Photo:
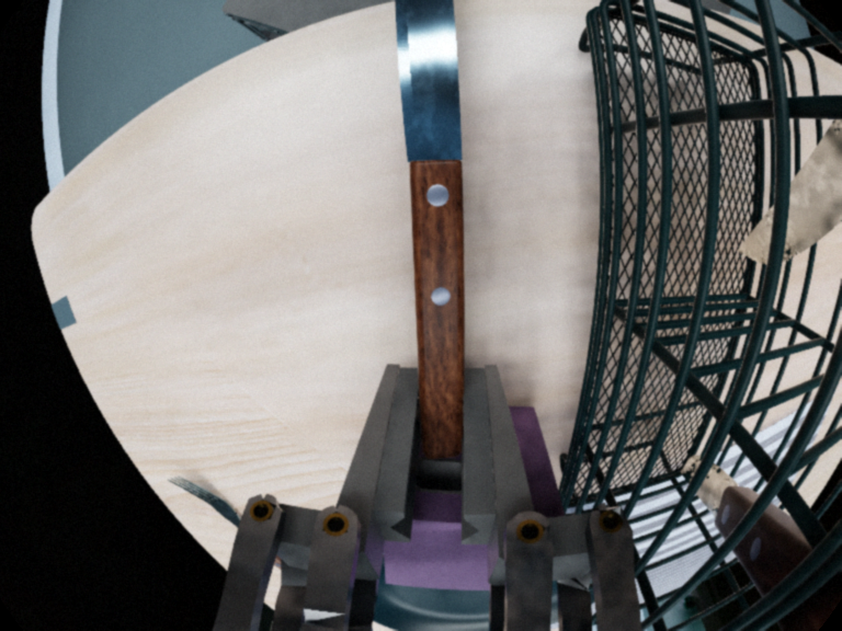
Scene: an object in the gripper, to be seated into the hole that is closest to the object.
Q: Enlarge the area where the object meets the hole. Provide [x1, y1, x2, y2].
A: [340, 340, 540, 540]
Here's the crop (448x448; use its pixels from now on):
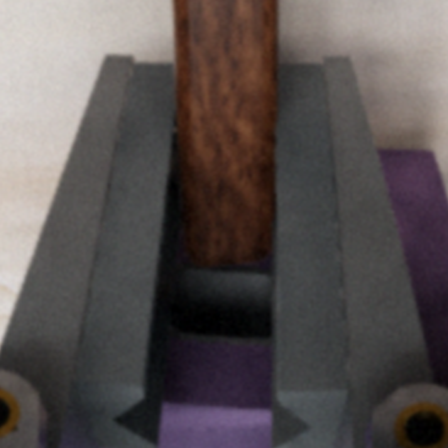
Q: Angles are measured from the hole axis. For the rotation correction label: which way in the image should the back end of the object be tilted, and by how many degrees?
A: Right, 5°
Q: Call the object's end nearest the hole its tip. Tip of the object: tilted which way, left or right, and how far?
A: 5° to the right
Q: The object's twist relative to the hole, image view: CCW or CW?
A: CCW
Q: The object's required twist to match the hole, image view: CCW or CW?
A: CW
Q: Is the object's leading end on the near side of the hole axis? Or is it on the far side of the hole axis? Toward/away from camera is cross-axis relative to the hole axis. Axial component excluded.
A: Far side
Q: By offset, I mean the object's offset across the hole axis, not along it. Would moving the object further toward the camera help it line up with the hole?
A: Yes
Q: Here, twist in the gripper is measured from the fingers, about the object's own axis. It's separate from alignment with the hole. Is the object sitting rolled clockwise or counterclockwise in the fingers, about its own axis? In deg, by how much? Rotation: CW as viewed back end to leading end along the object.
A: Counterclockwise, 7°
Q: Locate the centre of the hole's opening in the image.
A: (226, 302)
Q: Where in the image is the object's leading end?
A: (227, 251)
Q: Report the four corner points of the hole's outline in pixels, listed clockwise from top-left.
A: (173, 267), (283, 275), (284, 340), (164, 331)
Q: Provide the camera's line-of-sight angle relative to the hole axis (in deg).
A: 42°
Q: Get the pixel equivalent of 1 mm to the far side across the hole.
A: 4.6
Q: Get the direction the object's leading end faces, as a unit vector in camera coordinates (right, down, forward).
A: [0.04, 0.93, 0.37]
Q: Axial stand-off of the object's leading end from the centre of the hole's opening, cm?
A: 0.11 cm
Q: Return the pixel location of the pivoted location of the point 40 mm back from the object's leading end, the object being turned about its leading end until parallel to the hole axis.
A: (251, 45)
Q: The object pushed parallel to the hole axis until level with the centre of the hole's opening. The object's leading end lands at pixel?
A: (227, 256)
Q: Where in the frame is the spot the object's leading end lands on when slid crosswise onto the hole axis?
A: (227, 298)
